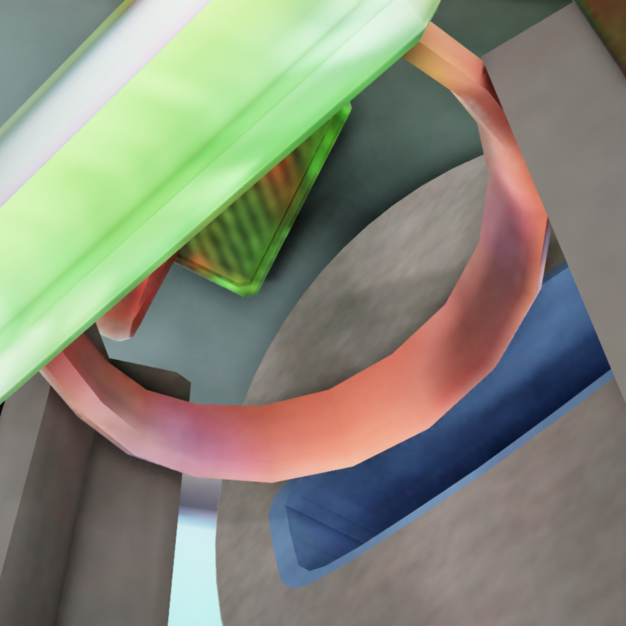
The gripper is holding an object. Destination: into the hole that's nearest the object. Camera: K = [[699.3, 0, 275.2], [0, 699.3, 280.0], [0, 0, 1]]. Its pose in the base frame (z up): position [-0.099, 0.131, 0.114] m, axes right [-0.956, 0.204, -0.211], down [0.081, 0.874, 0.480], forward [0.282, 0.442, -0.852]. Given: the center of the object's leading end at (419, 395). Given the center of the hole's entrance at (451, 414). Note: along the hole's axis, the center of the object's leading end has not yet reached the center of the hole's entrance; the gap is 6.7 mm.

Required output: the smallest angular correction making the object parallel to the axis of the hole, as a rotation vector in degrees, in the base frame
[-6, -2, 3]
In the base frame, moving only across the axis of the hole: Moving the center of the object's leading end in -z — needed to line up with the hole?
yes
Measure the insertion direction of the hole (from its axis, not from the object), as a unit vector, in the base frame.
[-0.48, 0.81, -0.34]
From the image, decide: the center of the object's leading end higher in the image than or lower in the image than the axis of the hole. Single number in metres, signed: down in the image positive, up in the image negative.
0.0003
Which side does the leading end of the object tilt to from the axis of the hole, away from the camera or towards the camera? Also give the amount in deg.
3 degrees towards
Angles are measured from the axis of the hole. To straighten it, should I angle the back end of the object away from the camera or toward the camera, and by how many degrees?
Toward the camera, 3 degrees
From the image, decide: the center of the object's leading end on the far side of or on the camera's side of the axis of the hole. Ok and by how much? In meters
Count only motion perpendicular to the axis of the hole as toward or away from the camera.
0.0007 m to the camera's side
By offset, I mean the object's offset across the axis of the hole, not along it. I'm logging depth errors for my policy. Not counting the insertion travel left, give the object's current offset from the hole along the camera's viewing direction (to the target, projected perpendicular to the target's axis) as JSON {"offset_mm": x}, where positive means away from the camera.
{"offset_mm": -0.7}
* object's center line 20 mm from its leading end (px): (304, 286)
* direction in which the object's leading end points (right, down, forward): [0.65, 0.60, 0.46]
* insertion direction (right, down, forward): [0.70, 0.50, 0.51]
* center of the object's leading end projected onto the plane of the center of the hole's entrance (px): (453, 419)
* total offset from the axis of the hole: 0.0008 m
